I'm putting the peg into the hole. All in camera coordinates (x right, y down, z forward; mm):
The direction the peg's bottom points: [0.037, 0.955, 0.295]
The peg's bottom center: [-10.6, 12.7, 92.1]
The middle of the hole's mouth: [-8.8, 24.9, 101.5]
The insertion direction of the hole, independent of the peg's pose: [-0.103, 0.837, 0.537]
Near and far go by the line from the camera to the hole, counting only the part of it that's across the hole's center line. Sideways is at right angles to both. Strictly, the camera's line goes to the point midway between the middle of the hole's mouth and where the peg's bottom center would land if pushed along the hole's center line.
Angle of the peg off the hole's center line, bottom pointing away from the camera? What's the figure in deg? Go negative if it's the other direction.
-16

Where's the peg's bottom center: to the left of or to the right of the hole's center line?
Left

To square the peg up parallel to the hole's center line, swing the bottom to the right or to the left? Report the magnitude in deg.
7° left

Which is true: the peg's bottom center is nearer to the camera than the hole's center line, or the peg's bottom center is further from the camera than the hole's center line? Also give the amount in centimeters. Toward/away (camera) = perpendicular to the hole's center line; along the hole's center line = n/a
0.12 cm nearer
